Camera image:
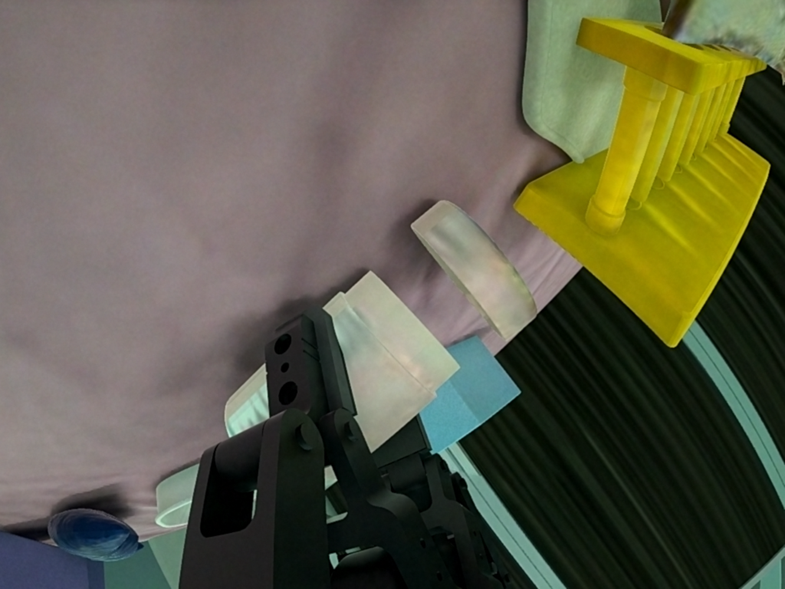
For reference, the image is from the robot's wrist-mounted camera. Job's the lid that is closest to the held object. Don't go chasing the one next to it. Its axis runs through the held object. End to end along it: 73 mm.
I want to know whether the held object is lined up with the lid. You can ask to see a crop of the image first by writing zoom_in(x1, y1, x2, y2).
zoom_in(310, 200, 550, 440)
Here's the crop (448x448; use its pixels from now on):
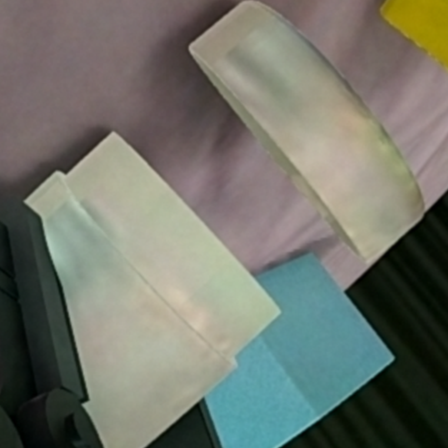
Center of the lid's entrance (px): (277, 155)
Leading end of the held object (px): (196, 222)
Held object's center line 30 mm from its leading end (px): (81, 328)
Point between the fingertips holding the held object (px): (70, 310)
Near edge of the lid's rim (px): (282, 151)
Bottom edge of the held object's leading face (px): (279, 311)
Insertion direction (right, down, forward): [0.76, -0.63, -0.12]
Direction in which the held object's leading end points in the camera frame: [0.73, -0.68, 0.03]
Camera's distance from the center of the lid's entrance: 12.0 cm

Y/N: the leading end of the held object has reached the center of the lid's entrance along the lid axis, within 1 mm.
No
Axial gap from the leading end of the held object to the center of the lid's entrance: 19.4 mm
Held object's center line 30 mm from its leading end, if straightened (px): (78, 316)
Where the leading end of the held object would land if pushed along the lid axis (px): (276, 156)

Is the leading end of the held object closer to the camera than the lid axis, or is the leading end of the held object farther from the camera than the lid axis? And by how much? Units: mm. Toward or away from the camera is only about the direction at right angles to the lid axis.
Can't tell exactly from this view: probably between 9.0 mm closer and 17.0 mm farther. A closer look or another angle would help.

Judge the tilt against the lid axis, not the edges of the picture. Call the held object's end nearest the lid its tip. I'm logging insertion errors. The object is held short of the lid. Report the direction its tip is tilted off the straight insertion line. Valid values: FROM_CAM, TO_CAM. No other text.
FROM_CAM

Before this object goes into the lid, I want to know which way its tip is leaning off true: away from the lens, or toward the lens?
Away from the lens

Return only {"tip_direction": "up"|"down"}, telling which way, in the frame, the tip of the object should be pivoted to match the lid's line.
{"tip_direction": "down"}

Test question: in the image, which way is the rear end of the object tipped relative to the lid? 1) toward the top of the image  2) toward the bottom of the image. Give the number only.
2
